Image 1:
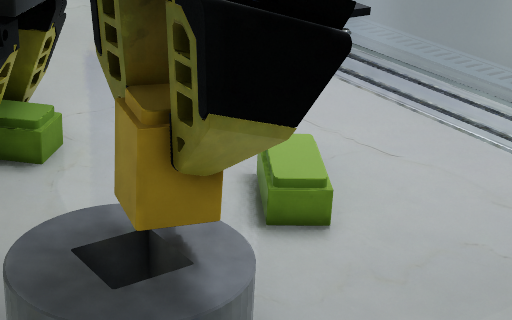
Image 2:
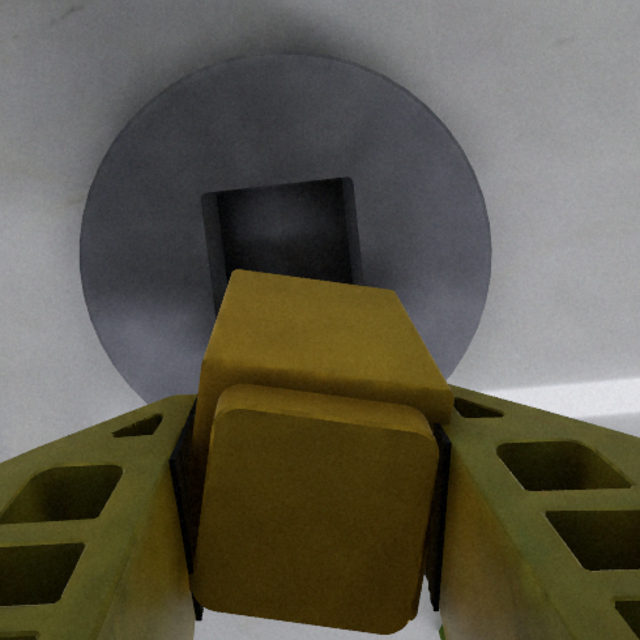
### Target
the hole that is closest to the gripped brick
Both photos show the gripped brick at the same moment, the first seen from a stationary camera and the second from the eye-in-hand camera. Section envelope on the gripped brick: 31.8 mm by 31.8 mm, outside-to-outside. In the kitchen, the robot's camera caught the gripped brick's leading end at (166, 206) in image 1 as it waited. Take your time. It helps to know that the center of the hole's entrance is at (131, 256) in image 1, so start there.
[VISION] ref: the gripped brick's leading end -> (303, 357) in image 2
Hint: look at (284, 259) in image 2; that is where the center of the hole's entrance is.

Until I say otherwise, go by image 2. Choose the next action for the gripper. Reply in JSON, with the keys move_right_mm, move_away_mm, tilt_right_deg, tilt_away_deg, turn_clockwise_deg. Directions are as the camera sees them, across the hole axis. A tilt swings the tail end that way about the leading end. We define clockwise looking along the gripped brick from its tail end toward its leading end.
{"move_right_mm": -2.6, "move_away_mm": -15.5, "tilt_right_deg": 1, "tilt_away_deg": -1, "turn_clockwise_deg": -14}
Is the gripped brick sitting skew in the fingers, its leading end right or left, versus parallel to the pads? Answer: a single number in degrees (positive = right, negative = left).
1
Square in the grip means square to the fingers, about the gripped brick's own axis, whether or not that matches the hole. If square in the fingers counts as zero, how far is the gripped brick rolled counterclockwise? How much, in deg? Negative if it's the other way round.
-10
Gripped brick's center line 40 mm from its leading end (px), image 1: (169, 105)
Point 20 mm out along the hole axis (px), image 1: (131, 207)
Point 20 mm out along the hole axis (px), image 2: (285, 287)
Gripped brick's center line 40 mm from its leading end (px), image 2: (312, 502)
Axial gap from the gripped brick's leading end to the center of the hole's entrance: 15.4 mm
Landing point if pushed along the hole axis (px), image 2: (300, 328)
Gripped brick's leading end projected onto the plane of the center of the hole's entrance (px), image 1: (166, 243)
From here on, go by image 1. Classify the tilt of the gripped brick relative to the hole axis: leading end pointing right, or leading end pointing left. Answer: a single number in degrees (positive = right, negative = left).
-1
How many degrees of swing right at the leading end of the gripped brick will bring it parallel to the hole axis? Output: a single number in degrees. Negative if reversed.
1
